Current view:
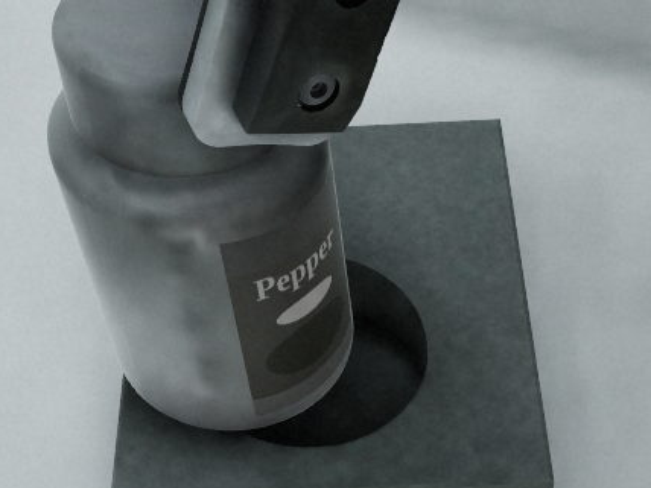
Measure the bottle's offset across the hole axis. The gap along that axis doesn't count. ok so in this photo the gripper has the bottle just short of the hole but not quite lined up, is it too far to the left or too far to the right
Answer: too far to the left

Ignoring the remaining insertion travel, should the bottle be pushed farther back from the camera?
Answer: No.
